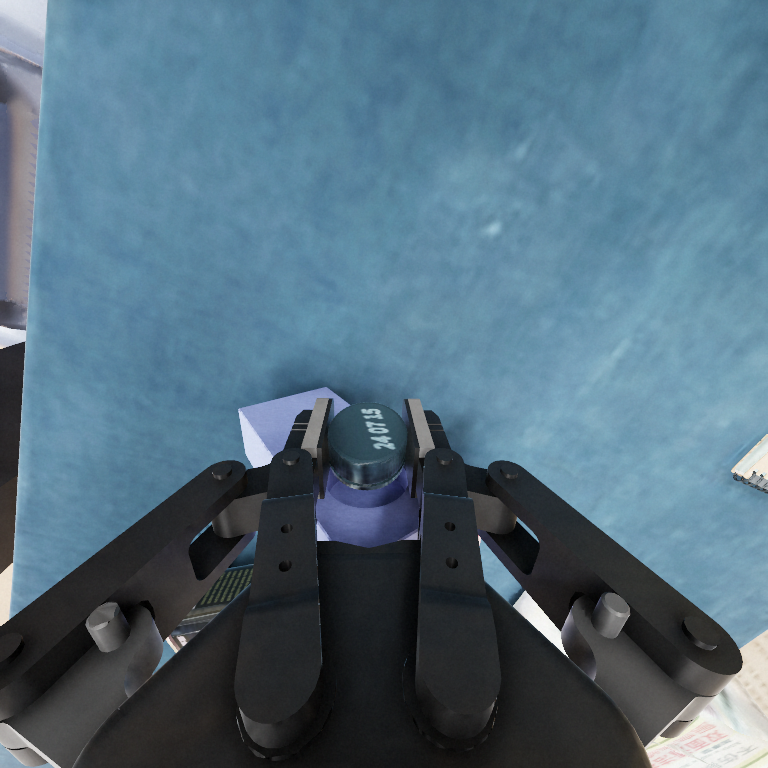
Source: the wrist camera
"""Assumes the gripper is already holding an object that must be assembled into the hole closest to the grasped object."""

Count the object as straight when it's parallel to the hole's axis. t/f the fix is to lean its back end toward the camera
false
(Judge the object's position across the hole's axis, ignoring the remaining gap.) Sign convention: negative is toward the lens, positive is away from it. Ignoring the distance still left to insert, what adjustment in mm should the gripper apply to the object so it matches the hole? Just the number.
-1.6
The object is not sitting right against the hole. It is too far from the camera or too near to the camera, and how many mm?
Too far from the camera, by 1.6 mm.
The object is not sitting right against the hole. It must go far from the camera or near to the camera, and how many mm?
Near to the camera, by 1.6 mm.
